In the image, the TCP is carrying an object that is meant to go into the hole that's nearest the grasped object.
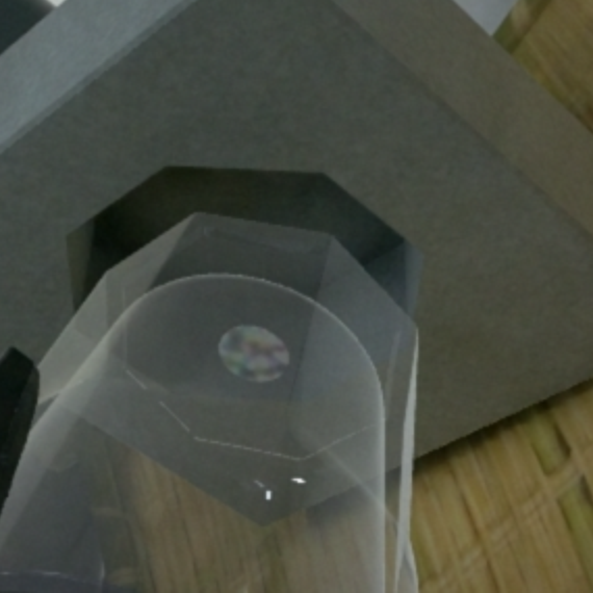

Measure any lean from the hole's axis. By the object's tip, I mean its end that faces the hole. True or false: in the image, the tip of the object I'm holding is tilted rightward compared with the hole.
True
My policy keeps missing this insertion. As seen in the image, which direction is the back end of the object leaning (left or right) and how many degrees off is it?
Left, 10.4 degrees
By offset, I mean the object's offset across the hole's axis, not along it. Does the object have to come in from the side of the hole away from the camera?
No
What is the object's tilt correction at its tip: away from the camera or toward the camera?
The tip needs 10.4° toward the camera.
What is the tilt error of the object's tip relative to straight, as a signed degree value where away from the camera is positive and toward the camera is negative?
+10.4°
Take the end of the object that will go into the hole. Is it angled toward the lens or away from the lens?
Away from the lens
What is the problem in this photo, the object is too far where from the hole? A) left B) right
B
